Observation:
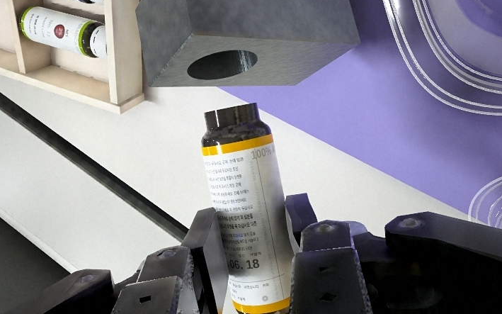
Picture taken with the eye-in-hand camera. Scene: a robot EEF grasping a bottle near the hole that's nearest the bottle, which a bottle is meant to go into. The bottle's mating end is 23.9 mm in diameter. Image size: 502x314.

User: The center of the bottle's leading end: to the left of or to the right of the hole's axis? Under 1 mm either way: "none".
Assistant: none
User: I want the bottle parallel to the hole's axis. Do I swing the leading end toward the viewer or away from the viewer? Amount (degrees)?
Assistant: away, 15°
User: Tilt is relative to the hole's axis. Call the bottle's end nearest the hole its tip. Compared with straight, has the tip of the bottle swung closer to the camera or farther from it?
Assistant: closer
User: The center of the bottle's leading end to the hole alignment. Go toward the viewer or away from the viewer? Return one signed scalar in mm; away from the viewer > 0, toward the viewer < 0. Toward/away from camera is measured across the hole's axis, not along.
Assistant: 13.1
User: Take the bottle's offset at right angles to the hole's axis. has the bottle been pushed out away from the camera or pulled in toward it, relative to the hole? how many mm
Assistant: pulled in toward the camera, 13.1 mm
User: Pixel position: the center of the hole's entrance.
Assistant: (222, 65)
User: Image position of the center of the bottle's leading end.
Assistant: (230, 107)
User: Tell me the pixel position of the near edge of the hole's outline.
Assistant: (219, 51)
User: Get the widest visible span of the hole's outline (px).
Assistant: 72 px
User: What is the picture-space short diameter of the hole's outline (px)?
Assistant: 26 px
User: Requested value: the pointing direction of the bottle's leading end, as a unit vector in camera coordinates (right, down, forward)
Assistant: [-0.19, -0.98, -0.07]
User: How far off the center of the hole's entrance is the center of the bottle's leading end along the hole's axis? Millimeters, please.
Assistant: 20.0 mm
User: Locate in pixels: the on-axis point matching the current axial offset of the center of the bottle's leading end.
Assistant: (233, 117)
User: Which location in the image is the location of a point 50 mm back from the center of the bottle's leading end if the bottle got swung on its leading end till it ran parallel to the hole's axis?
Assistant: (262, 259)
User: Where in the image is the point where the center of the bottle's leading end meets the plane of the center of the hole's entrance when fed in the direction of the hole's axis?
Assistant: (218, 52)
